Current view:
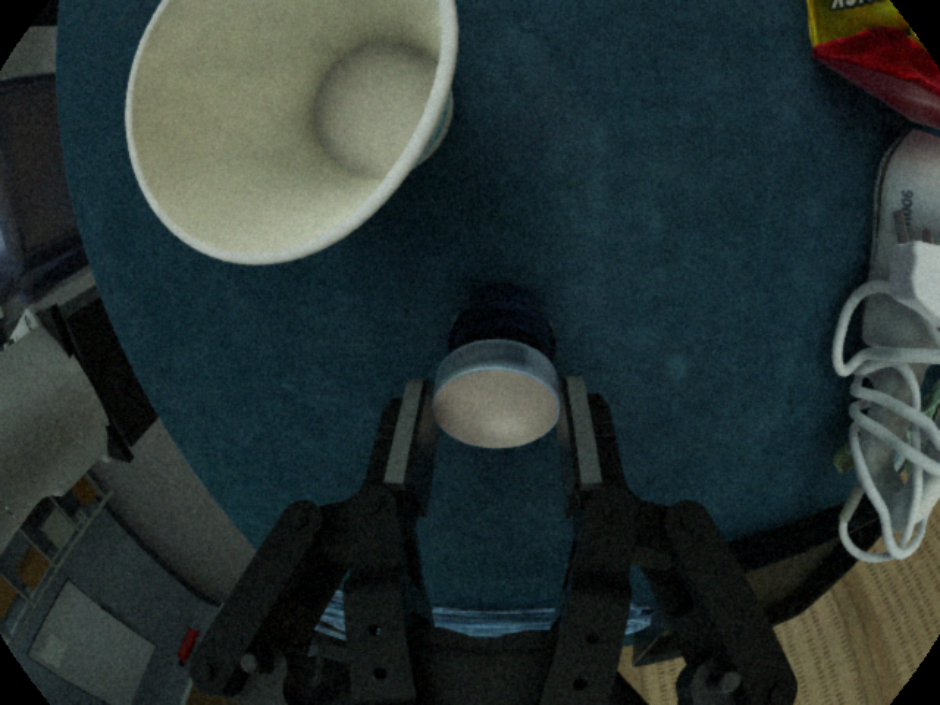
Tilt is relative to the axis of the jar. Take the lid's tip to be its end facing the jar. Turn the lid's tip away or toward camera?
away
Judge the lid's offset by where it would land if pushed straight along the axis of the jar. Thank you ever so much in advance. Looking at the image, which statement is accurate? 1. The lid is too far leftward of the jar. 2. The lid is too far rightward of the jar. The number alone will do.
1
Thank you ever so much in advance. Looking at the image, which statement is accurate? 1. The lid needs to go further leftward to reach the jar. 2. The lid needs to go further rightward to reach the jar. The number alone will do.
2
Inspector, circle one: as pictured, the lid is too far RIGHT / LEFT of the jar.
Left
